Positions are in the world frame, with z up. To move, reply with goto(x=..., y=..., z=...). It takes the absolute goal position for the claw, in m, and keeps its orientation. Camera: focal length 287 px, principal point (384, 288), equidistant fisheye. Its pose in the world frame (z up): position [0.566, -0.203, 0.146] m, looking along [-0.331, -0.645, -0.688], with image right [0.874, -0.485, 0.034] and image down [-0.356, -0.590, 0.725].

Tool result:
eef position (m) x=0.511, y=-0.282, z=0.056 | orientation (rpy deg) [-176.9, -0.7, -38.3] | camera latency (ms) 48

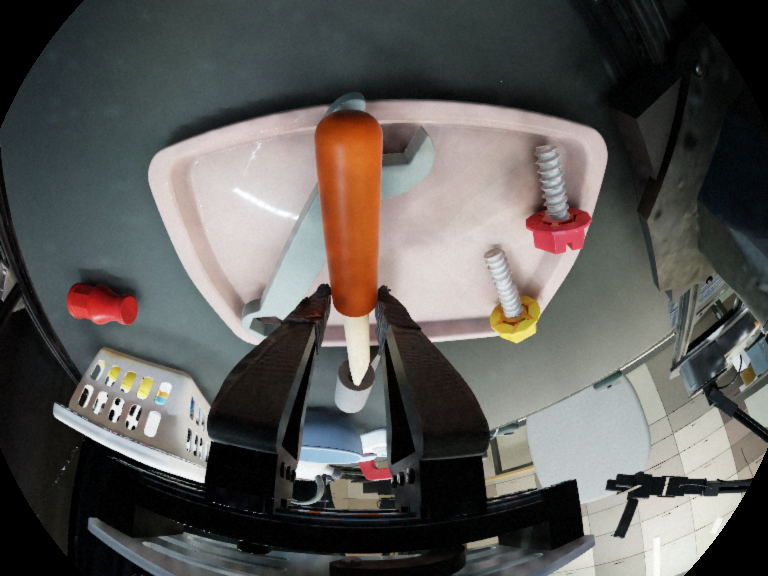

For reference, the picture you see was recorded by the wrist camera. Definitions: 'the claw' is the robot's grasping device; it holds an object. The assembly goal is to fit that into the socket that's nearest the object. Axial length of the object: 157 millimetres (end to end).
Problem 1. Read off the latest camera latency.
48 ms
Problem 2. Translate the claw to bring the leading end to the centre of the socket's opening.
goto(x=0.507, y=-0.283, z=0.052)
